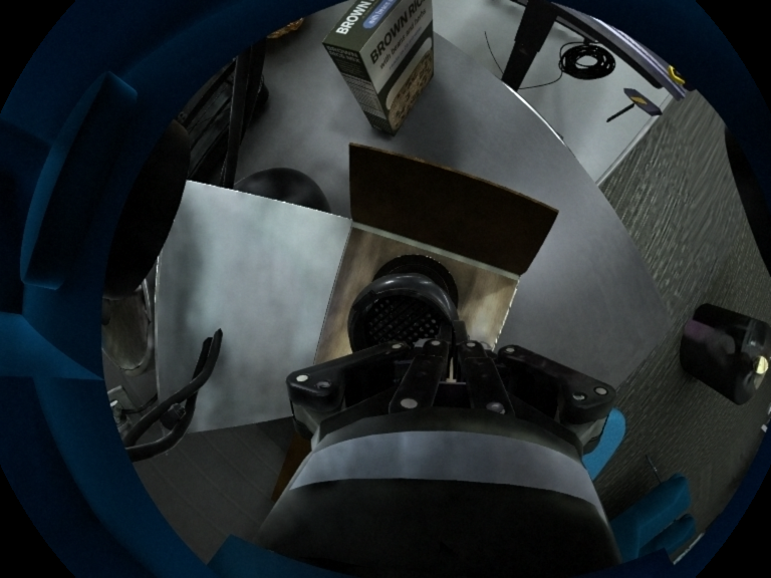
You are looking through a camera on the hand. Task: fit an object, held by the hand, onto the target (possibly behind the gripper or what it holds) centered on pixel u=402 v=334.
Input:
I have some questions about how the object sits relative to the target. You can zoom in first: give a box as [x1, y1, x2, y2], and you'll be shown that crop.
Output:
[290, 190, 520, 420]
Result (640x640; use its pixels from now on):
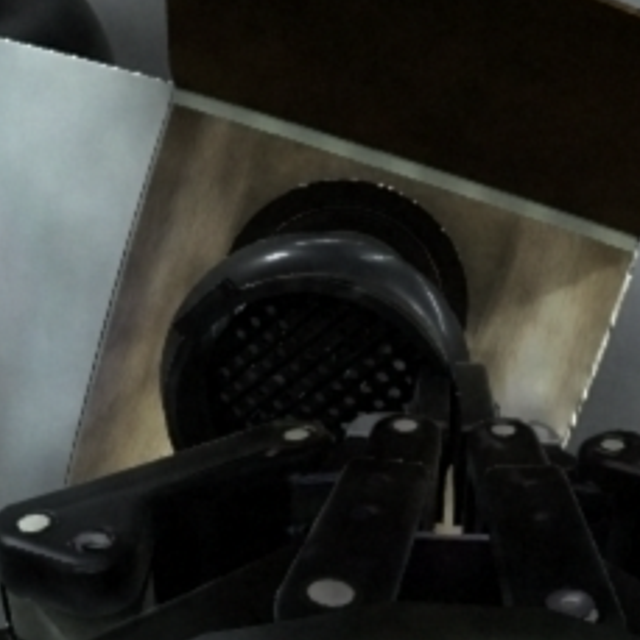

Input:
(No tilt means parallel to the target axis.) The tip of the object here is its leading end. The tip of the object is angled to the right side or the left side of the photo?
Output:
It is angled to the right side.

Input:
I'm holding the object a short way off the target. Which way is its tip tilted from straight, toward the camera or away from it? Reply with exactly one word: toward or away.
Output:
toward

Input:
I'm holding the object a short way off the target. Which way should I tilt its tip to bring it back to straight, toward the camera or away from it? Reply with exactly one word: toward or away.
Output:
away

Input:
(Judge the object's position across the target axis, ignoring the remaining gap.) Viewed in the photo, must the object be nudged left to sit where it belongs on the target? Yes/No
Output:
Yes

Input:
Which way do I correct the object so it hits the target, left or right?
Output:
left

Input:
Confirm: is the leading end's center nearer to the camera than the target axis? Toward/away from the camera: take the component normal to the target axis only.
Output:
Yes

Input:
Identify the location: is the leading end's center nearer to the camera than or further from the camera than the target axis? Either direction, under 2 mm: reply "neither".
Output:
Nearer
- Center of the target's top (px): (313, 400)
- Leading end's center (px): (323, 393)
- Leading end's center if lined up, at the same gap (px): (309, 415)
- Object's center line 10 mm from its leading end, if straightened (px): (319, 406)
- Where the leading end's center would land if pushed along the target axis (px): (327, 379)
